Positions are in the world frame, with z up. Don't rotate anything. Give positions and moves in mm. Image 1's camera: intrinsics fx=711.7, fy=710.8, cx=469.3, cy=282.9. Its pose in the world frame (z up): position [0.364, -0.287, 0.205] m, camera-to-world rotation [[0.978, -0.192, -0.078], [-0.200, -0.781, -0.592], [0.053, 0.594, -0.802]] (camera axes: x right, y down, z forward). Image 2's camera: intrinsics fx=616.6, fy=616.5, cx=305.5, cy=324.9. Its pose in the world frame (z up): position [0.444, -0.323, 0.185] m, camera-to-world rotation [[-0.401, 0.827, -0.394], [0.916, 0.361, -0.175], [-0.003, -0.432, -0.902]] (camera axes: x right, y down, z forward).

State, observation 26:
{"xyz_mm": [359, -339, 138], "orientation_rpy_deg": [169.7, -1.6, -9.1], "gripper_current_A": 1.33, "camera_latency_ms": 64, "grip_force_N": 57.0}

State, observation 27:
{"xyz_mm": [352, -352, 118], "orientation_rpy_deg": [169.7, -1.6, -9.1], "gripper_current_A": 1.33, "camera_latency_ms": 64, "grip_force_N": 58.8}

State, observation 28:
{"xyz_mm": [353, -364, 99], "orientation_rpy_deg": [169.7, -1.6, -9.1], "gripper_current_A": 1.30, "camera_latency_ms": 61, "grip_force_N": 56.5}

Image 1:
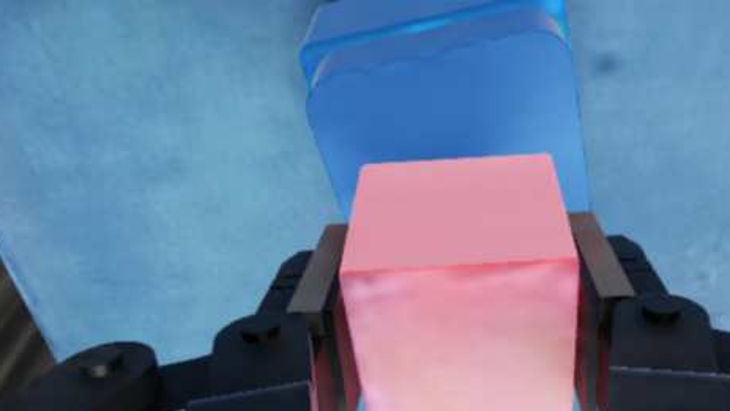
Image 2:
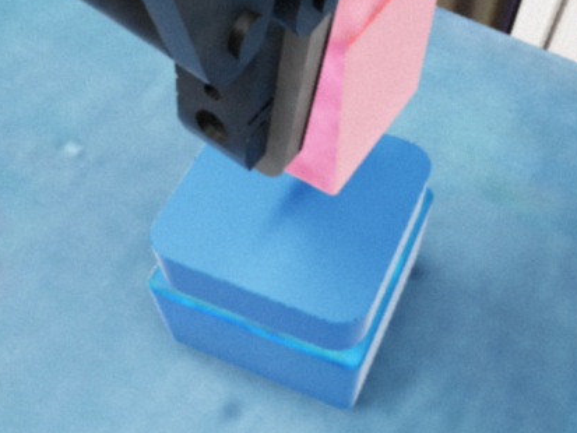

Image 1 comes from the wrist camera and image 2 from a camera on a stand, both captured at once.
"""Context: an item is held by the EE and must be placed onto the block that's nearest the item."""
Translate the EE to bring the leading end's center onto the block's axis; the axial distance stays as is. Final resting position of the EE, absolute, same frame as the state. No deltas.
[353, -367, 99]
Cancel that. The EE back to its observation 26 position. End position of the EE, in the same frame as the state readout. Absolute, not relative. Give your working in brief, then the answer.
Now at [353, -364, 99]
Move by [6, 25, 39]
x: 353 + 6 = 359
y: -364 + 25 = -339
z: 99 + 39 = 138
Answer: [359, -339, 138]
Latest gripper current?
1.30 A
